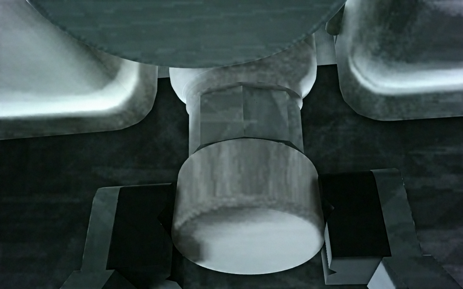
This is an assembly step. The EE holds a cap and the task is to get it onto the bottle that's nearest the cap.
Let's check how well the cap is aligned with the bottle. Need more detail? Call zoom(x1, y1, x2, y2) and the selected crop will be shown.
zoom(170, 50, 400, 280)
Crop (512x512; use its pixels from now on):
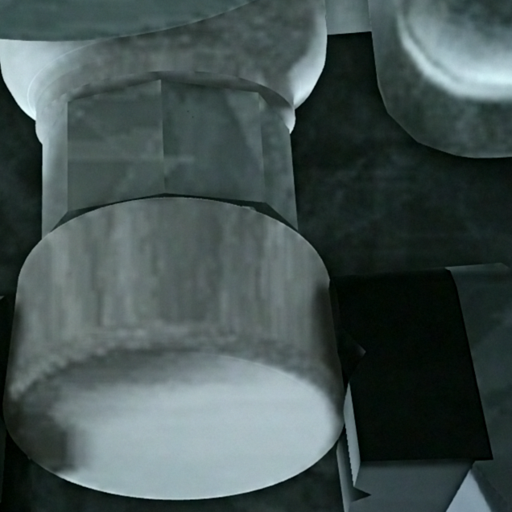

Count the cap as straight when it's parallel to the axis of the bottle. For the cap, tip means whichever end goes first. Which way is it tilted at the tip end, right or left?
right

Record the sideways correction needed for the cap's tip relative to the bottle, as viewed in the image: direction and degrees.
Left, 1.7°

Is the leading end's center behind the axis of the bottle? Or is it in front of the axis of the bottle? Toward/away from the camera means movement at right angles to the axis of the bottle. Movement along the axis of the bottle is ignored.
behind

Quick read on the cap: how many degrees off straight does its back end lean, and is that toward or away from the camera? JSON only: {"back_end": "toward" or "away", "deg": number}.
{"back_end": "toward", "deg": 21.5}

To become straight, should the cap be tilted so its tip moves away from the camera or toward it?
It should be tilted so its tip moves toward the camera.

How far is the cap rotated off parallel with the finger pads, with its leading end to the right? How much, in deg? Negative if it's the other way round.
1.0
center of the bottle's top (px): (168, 236)
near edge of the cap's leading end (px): (171, 194)
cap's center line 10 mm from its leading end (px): (173, 389)
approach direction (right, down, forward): [-0.03, -0.95, 0.32]
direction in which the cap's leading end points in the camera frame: [0.02, -0.76, 0.65]
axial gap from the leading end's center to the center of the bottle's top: 5.5 mm
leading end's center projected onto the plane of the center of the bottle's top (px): (170, 241)
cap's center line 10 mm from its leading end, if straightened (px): (177, 402)
